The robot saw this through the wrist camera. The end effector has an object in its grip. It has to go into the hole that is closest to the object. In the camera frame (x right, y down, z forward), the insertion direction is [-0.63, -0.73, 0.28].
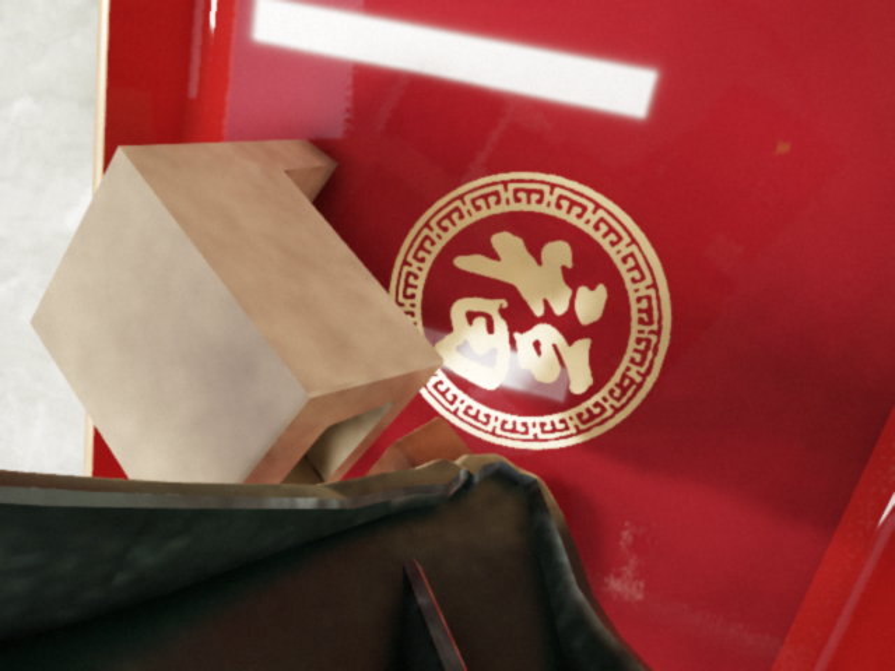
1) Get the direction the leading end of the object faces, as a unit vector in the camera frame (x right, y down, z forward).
[-0.62, -0.70, 0.35]
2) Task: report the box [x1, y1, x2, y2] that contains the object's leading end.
[338, 413, 438, 494]
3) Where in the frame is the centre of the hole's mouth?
(328, 454)
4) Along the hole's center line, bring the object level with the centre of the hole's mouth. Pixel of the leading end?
(371, 438)
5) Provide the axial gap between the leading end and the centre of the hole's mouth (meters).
0.004 m
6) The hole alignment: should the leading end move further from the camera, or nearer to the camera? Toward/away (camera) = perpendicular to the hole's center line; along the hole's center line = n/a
nearer
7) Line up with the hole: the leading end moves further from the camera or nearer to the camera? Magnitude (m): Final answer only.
nearer, 0.008 m
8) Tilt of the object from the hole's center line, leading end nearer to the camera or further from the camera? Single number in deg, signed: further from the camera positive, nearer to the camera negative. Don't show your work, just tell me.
4
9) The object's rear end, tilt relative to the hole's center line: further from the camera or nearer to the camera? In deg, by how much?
nearer, 4 degrees
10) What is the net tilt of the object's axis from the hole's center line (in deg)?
4 degrees
